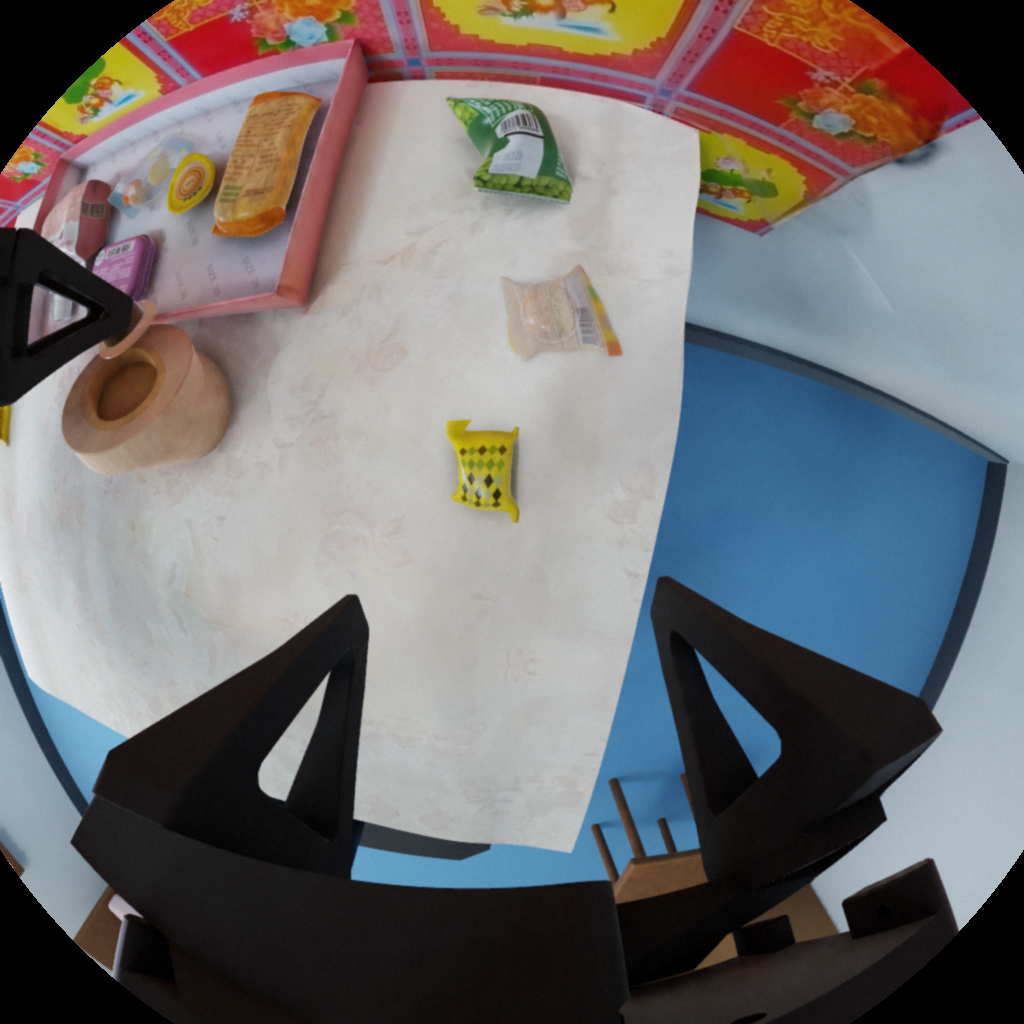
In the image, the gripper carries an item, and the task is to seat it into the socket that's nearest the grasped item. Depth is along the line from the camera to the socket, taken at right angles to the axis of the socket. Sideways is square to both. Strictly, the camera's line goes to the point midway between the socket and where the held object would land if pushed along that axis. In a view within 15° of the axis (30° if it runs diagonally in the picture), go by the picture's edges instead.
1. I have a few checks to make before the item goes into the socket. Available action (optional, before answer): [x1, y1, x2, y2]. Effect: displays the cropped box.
[0, 270, 230, 500]
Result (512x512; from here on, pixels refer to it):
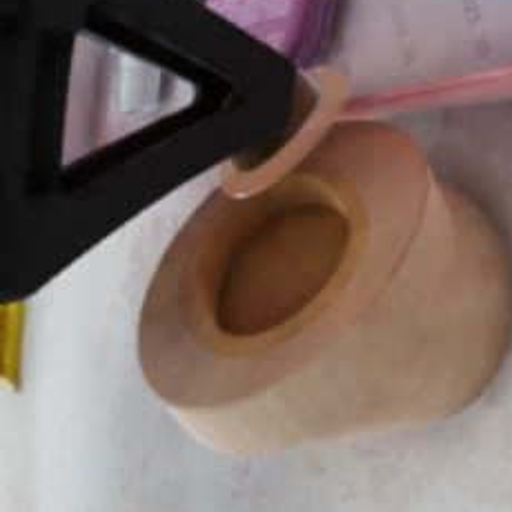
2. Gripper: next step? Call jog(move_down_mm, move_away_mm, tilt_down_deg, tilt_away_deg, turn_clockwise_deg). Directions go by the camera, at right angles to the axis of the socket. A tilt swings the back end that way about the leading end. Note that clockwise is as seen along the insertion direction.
jog(16.8, -24.0, -9, -10, 0)
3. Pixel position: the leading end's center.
(285, 128)
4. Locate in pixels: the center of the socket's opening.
(271, 248)
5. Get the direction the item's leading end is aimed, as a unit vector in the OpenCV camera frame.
[0.00, 0.41, 0.91]
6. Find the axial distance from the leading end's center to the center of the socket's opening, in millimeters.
10.4 mm
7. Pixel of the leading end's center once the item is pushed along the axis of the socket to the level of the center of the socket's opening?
(300, 159)
